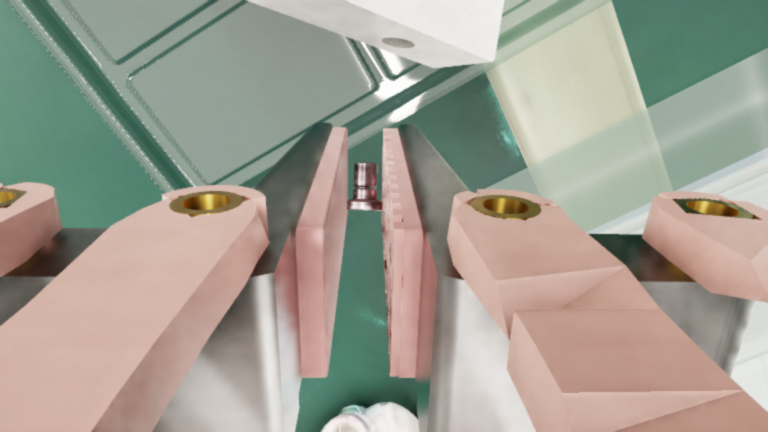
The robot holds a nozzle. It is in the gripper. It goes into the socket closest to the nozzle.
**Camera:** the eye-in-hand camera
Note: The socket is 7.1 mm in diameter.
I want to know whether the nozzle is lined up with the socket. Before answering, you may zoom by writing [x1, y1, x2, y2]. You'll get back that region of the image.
[280, 20, 530, 270]
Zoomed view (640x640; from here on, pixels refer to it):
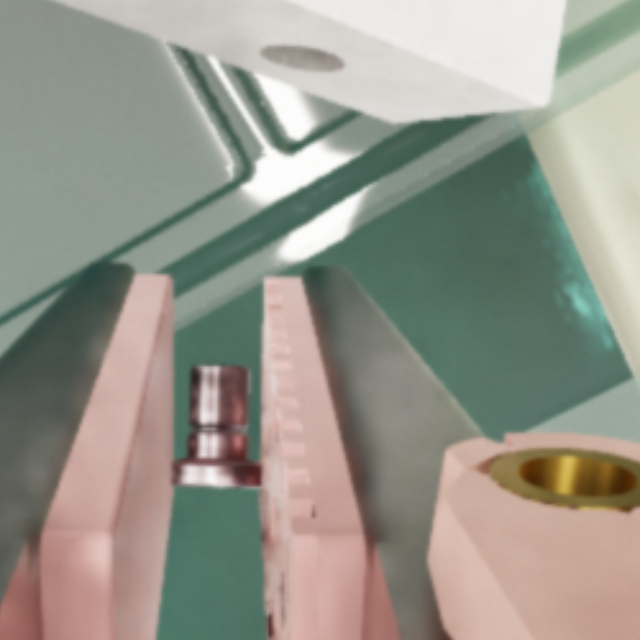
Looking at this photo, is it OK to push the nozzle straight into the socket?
No. Tilt the nozzle's rear end 7° left and 4° away from the camera, pivoting on its leading end. Move the nozzle 0.30 cm right and 0.34 cm towards the camera. Then slide it straight in.
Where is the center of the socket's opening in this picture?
[302, 58]
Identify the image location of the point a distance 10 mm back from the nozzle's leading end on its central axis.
[216, 483]
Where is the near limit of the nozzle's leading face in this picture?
[220, 364]
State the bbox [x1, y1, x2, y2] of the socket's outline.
[260, 44, 345, 71]
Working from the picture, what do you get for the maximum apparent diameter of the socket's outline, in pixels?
86 px
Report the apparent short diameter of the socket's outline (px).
23 px
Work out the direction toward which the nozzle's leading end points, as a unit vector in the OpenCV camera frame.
[0.03, -1.00, 0.00]
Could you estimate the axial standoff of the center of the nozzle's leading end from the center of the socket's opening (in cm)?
2.58 cm
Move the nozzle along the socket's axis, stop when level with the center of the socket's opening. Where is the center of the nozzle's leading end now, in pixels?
[265, 63]
